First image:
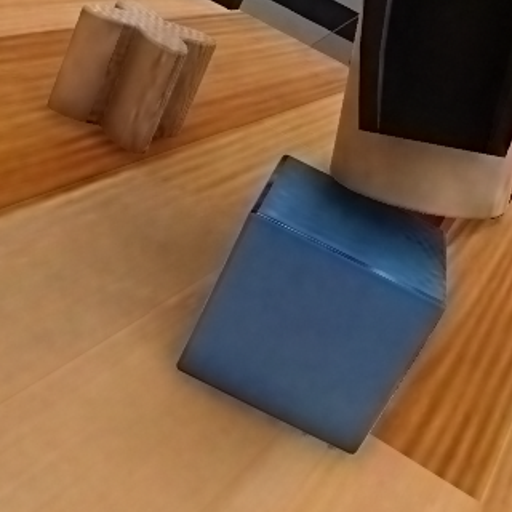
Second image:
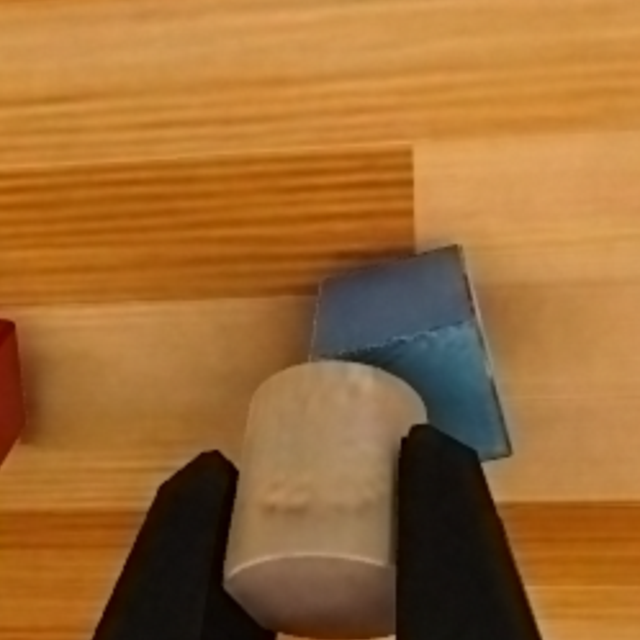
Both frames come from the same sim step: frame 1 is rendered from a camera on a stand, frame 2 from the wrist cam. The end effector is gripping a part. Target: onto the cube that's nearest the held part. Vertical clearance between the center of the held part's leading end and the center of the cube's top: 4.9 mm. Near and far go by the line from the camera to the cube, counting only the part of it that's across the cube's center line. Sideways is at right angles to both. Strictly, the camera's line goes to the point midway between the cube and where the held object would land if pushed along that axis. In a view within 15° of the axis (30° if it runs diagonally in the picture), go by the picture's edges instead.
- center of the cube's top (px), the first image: (359, 221)
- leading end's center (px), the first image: (418, 190)
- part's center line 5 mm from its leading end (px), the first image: (424, 160)
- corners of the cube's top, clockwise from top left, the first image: (283, 150), (450, 231), (449, 307), (248, 209)
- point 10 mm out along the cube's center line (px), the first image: (388, 164)
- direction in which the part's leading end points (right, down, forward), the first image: [-0.16, 0.95, 0.25]
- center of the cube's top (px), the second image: (414, 411)
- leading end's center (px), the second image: (338, 413)
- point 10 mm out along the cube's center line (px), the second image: (417, 452)
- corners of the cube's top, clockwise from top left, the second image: (305, 360), (478, 320), (516, 458), (358, 489)
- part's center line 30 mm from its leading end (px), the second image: (326, 600)
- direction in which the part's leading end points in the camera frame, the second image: [0.06, -0.68, 0.73]
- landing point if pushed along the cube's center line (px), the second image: (339, 394)
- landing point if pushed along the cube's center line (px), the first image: (404, 216)
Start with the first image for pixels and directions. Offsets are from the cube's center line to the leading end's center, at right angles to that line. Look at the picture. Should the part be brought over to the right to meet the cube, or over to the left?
left
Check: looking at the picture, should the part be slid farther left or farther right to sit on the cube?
Farther left
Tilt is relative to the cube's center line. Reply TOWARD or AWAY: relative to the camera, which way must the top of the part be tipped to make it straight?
TOWARD
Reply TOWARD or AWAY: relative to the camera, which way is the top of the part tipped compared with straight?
AWAY
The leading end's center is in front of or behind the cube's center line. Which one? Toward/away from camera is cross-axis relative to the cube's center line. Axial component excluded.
behind
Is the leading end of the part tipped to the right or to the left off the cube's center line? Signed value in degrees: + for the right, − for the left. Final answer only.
14.6
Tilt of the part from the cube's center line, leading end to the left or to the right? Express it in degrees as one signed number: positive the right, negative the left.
14.6
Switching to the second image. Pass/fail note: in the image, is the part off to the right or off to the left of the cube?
Off to the left
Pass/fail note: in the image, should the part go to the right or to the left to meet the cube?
To the right
